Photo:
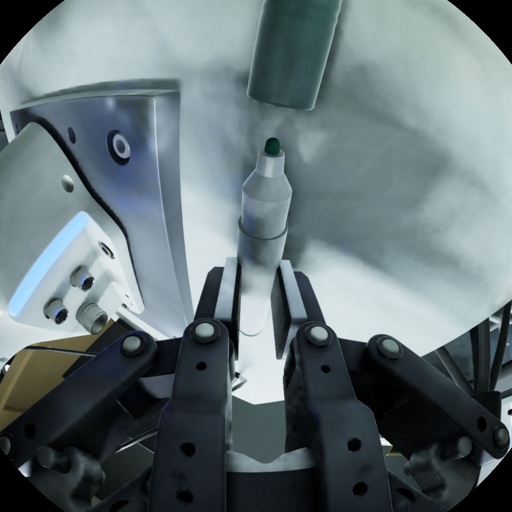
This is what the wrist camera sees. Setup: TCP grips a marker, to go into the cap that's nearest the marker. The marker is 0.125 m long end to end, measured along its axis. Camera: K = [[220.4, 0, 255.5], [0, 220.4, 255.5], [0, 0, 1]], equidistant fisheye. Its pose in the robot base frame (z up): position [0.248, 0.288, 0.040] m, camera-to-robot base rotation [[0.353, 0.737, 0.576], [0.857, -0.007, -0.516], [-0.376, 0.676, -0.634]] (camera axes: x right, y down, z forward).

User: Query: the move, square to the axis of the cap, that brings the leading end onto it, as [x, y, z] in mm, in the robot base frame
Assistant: [-0.6, -0.9, -2.6]
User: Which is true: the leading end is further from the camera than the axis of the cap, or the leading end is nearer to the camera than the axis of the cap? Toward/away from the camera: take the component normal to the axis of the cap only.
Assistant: nearer
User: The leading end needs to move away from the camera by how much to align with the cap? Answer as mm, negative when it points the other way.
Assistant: 2.7
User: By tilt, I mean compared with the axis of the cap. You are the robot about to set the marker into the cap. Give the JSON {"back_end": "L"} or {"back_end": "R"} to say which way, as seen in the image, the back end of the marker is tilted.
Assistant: {"back_end": "R"}
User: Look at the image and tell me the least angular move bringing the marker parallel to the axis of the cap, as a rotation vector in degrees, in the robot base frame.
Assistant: [-1, -1, -5]
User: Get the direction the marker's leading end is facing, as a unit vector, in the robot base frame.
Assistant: [-0.89, 0.46, 0.03]
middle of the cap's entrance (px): (280, 100)
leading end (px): (273, 138)
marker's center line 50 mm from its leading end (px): (258, 259)
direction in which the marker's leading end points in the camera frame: [0.07, -0.63, -0.77]
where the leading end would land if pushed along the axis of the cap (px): (281, 102)
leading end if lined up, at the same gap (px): (272, 134)
